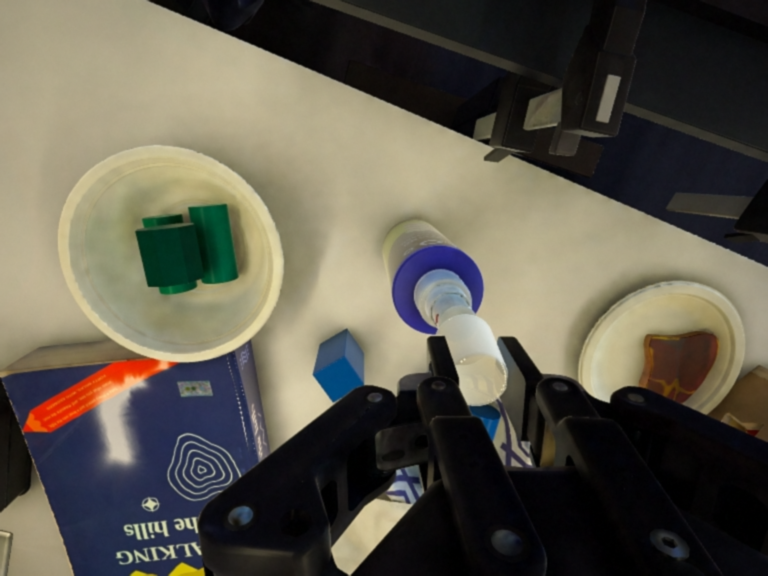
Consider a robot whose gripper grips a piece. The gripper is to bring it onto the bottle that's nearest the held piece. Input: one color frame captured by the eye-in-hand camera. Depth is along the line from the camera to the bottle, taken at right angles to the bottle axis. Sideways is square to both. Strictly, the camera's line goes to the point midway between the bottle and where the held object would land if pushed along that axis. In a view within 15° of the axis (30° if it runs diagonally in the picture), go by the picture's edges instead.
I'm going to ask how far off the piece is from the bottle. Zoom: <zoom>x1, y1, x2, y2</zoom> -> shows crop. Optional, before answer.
<zoom>390, 270, 510, 390</zoom>
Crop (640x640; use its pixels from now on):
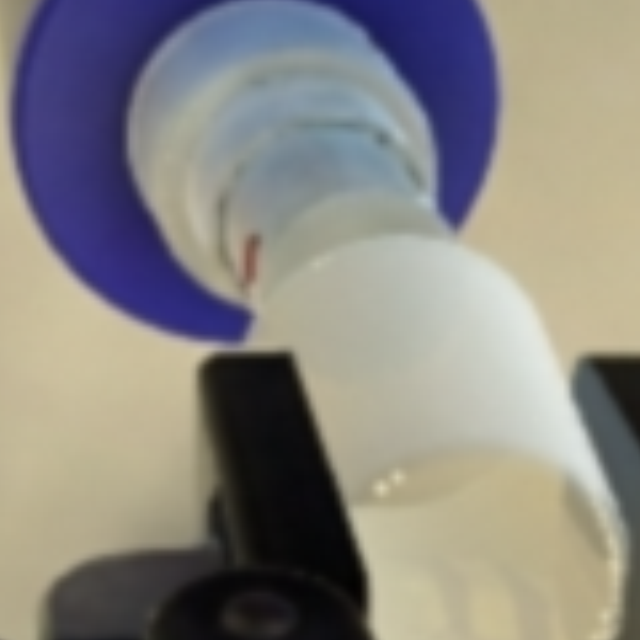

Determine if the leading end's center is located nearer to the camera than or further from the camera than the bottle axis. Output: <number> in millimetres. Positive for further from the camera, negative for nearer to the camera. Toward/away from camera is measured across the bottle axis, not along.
4.1

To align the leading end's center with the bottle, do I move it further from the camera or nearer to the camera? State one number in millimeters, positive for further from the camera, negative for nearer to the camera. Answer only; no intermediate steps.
-4.1

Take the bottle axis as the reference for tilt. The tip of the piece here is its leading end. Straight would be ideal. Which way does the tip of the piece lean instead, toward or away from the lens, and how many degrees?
Toward the lens, 2°

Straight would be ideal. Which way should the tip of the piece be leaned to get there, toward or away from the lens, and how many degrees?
Away from the lens, 2°

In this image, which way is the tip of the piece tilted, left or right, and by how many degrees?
Right, 4 degrees

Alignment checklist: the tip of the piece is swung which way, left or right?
right

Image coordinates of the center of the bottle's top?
(364, 289)

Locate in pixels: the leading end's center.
(392, 379)

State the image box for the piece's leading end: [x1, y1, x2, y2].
[237, 235, 548, 516]

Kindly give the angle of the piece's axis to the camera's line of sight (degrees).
28 deg

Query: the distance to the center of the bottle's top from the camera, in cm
19.3 cm

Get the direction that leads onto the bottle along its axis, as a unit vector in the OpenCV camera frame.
[-0.04, -0.27, 0.96]

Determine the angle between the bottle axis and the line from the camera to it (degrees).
23 deg

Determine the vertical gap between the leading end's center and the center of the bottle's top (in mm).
8.6 mm

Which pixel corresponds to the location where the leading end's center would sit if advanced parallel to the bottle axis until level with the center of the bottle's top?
(369, 339)
